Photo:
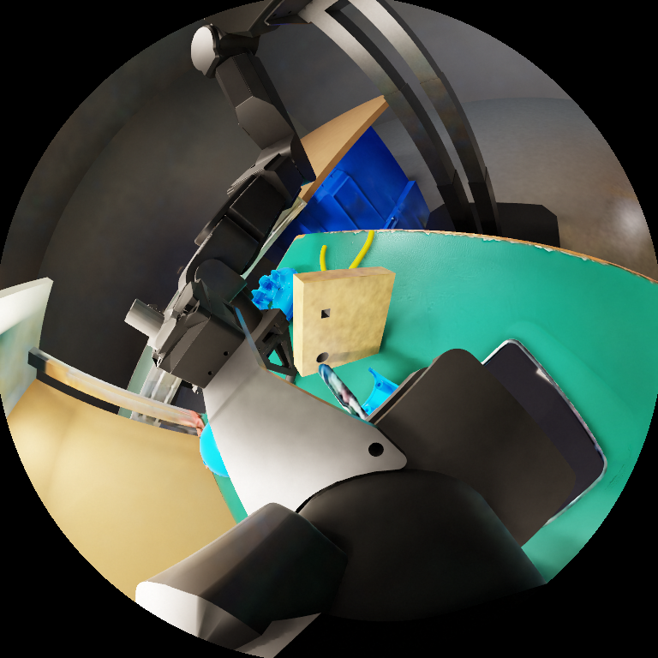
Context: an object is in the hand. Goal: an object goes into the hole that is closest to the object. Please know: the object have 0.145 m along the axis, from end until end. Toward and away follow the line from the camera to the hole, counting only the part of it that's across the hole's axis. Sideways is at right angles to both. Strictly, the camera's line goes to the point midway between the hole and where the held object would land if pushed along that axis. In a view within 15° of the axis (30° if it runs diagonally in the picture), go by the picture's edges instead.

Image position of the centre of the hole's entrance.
[322, 357]

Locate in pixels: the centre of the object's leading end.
[321, 365]

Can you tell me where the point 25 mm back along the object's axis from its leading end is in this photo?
[334, 382]

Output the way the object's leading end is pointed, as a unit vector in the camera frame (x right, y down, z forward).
[-0.48, -0.48, 0.73]

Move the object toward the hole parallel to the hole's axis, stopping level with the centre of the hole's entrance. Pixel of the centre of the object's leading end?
[316, 359]

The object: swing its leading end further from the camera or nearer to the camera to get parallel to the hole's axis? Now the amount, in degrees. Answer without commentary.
0 degrees

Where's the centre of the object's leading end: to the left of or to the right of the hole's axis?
Left

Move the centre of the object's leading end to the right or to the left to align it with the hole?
Right

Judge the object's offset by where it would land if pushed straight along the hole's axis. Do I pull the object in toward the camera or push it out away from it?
Push it out away from the camera, 4 mm.

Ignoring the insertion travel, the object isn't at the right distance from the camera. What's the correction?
Move it farther from the camera.

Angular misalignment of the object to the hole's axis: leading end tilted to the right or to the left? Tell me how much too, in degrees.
Left, 1 degree

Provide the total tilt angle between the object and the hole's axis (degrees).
1 degree
